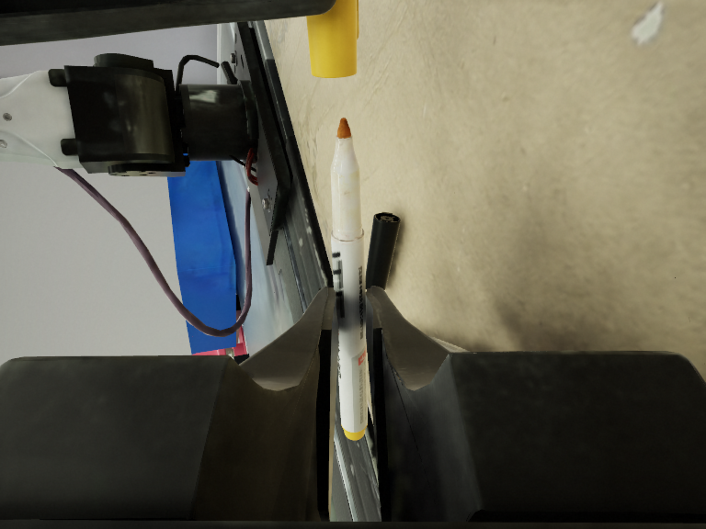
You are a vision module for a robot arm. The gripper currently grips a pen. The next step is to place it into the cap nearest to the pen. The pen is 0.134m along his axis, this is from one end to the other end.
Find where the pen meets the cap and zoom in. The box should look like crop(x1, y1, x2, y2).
crop(220, 30, 420, 230)
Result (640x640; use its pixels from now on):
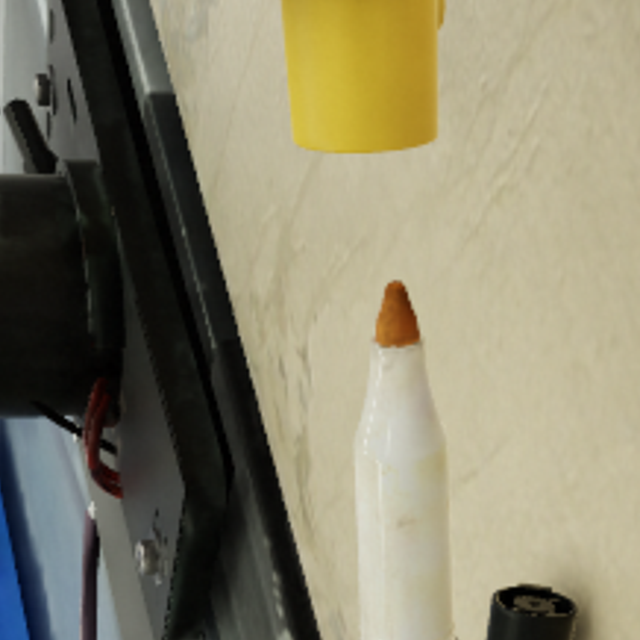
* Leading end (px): (395, 281)
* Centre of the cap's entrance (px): (365, 138)
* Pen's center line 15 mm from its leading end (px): (402, 460)
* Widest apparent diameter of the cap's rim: 125 px
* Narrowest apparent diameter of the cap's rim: 24 px
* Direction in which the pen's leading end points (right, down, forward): [-0.02, -0.80, -0.60]
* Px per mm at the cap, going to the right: 13.5
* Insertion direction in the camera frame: [-0.03, -0.84, -0.54]
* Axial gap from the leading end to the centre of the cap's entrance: 10.3 mm
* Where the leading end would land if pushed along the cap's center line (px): (389, 139)
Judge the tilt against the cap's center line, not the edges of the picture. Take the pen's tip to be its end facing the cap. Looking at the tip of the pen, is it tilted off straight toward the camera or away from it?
Toward
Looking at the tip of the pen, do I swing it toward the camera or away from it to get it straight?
Away
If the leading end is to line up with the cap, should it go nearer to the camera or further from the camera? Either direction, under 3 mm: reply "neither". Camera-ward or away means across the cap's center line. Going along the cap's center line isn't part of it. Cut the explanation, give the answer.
neither
